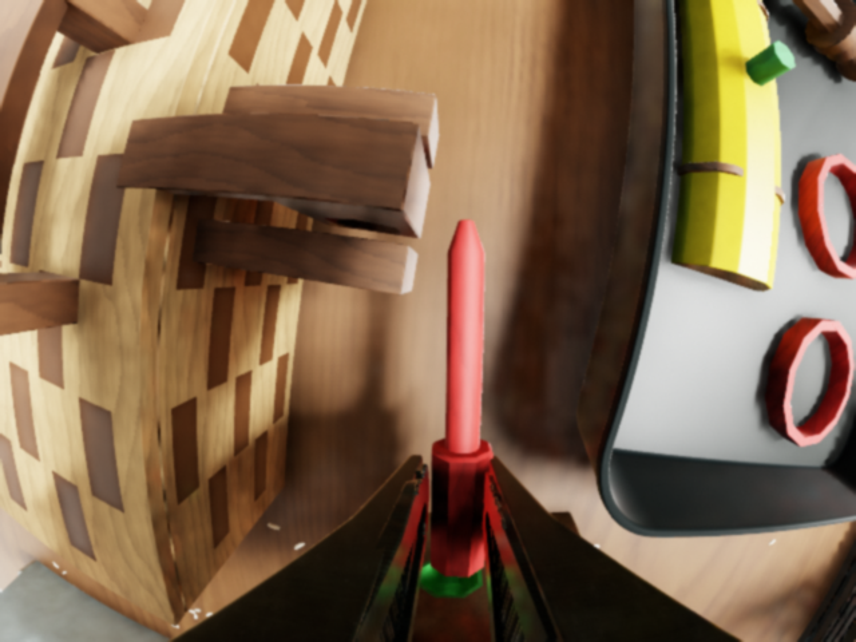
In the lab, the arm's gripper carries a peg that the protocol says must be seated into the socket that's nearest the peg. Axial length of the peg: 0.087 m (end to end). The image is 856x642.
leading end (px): [456, 562]
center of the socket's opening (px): [449, 576]
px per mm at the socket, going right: 3.6
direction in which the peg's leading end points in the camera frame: [0.00, 0.99, 0.12]
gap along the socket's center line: 7.2 mm
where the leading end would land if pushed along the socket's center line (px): [455, 580]
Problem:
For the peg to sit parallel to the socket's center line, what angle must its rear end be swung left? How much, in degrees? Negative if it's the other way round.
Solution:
-1
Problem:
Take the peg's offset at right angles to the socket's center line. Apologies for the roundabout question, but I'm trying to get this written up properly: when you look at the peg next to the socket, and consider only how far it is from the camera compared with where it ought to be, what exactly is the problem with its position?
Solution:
It's too close to the camera
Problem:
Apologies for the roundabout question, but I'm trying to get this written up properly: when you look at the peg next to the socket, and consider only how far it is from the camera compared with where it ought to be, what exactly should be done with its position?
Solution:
Move it farther from the camera
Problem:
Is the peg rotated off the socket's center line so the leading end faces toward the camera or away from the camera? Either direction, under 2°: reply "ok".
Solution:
ok
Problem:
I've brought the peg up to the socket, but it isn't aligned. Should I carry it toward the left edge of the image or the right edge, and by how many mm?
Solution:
The left edge, 1.8 mm
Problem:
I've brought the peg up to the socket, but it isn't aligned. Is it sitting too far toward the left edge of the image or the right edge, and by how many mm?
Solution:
The right edge, 1.8 mm
